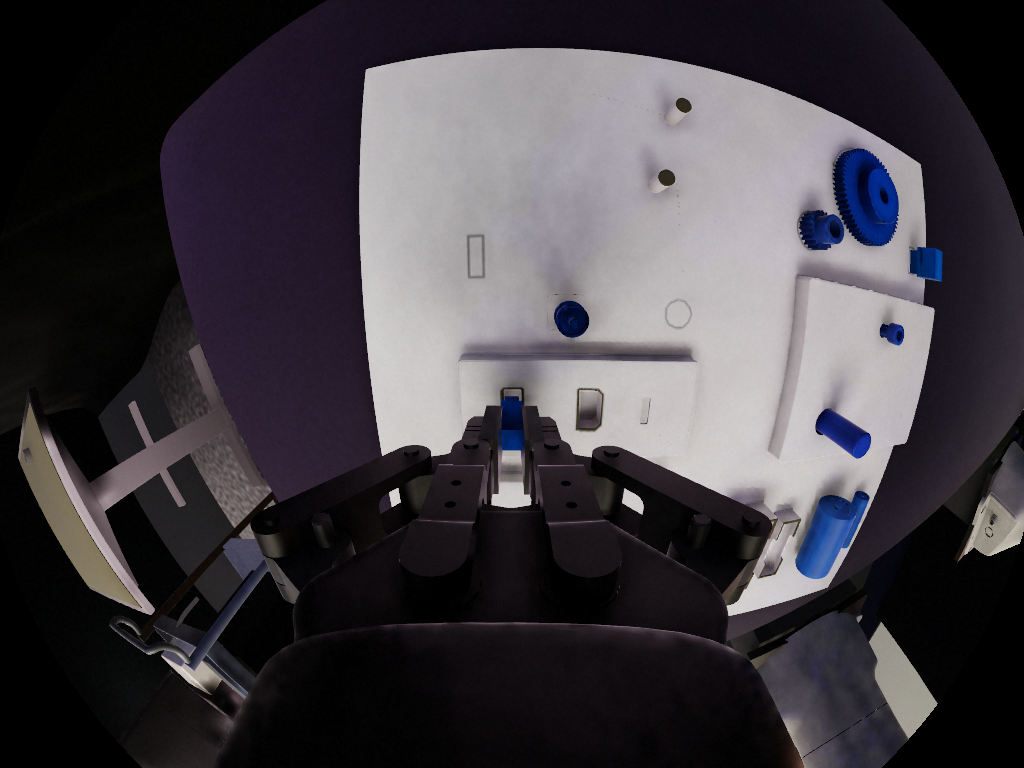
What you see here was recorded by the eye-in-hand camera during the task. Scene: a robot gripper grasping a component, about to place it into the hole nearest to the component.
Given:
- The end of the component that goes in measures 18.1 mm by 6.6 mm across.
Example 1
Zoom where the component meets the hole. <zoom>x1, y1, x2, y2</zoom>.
<zoom>470, 360, 570, 460</zoom>
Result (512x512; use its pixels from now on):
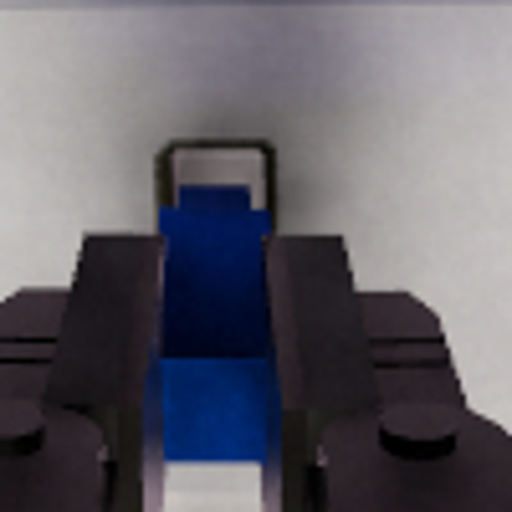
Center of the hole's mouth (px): (219,254)
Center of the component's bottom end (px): (217,274)
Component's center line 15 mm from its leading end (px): (218,348)
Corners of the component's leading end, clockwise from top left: (177,185), (249,182), (254,360), (185,363)
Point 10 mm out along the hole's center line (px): (212,295)
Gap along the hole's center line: 3.9 mm
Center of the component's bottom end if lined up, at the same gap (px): (216,269)
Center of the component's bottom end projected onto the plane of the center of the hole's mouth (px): (219,259)
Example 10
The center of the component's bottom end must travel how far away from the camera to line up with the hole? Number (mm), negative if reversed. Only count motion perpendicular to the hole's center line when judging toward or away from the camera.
-0.5
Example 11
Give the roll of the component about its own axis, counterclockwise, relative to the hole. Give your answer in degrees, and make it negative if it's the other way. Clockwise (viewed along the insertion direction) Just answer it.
+1
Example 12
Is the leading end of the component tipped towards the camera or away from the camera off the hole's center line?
Towards
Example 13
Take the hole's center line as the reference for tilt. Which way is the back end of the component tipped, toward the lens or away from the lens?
Away from the lens
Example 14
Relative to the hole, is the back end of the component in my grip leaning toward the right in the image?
Yes
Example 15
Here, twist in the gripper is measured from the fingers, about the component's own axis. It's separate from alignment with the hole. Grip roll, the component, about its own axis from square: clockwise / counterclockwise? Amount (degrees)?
2° counterclockwise
